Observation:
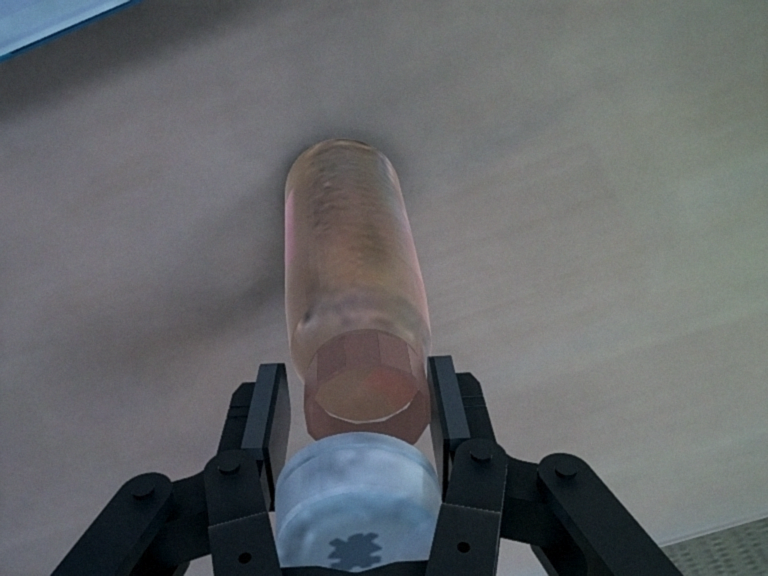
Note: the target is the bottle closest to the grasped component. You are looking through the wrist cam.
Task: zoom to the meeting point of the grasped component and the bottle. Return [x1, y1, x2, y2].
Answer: [160, 266, 470, 576]
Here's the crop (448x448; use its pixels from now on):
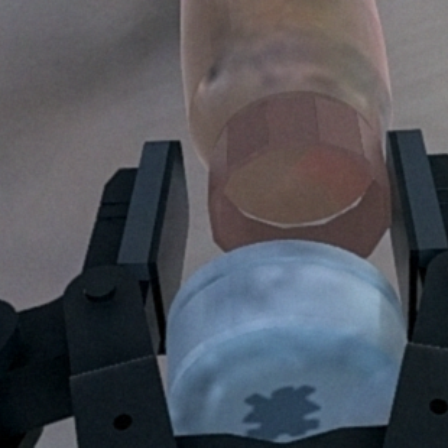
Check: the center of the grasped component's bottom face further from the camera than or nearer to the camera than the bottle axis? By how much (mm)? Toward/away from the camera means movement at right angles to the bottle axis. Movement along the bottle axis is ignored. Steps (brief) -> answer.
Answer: Leading end at (285, 327), bottle at (300, 214)
Gap along the axis ≈ 20.6 mm
Pushed straight on, it lands at (282, 244)
Its miss has a component of 28.8 px further from the camera
Scale that way ≈ 4.0 px/mm
Offset = 28.8 / 4.0 = 7.2 mm
Answer: further, 7.2 mm
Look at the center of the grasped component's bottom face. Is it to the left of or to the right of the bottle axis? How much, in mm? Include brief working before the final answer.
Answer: Leading end at (285, 327), bottle at (300, 214)
Gap along the axis ≈ 20.6 mm
Pushed straight on, it lands at (282, 244)
Its miss has a component of 19.6 px to the left
Scale that way ≈ 5.28 px/mm
Offset = 19.6 / 5.28 = 3.7 mm
Answer: left, 3.7 mm
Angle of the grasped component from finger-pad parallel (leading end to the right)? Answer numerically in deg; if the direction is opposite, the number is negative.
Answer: -1
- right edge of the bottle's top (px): (393, 209)
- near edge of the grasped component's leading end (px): (280, 238)
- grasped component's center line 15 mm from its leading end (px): (288, 399)
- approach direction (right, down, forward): [-0.06, -0.51, 0.86]
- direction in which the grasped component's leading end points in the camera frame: [-0.06, -0.51, 0.86]
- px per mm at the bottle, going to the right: 5.3
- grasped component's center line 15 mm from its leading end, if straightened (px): (288, 399)
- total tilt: 0°
